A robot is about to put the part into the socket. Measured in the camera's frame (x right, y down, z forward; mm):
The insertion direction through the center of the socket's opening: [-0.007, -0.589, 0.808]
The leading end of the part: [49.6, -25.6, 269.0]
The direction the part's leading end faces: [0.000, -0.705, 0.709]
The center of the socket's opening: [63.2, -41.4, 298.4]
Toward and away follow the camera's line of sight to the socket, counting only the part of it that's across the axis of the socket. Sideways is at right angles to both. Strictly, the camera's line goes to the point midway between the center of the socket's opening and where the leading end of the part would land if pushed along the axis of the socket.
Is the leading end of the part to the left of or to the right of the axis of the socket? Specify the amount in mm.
left, 11.0 mm
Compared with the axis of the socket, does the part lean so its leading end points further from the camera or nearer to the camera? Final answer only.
nearer
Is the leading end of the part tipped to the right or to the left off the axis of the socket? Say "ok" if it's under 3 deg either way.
right
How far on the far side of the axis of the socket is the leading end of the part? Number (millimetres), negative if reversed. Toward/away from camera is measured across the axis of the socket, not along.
-9.6
